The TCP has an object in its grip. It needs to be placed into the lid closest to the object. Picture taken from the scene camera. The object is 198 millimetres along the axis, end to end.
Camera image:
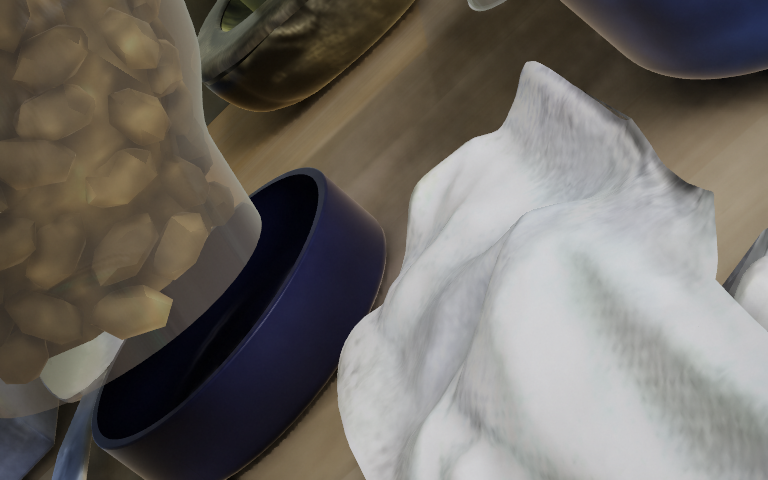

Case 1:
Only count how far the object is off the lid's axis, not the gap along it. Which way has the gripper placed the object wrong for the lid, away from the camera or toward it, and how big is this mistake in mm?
Toward the camera, 4.2 mm.

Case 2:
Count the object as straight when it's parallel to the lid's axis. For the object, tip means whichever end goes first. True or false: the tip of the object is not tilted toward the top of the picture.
True

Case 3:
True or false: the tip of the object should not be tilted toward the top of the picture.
False

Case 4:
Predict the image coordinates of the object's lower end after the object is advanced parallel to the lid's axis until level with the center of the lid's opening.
[176, 349]

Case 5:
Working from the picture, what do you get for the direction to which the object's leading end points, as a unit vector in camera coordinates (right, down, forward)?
[0.49, 0.78, 0.38]

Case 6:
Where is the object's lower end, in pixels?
[118, 305]

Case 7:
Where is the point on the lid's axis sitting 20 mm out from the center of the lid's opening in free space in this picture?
[123, 237]

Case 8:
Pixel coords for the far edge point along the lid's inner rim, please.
[169, 277]

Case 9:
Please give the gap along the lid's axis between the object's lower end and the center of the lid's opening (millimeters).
13.7 mm

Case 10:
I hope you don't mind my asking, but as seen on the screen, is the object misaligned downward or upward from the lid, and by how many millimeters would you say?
Downward, 10.3 mm

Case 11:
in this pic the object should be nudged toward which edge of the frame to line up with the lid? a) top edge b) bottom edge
a

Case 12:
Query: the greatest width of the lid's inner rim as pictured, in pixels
334 px

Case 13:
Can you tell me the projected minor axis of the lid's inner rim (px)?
95 px

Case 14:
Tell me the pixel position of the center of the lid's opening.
[205, 301]

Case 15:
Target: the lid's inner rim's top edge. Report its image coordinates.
[307, 173]

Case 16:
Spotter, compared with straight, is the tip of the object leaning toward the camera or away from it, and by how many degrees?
Away from the camera, 5°

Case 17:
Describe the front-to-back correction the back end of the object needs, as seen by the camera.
Leaning away from the camera
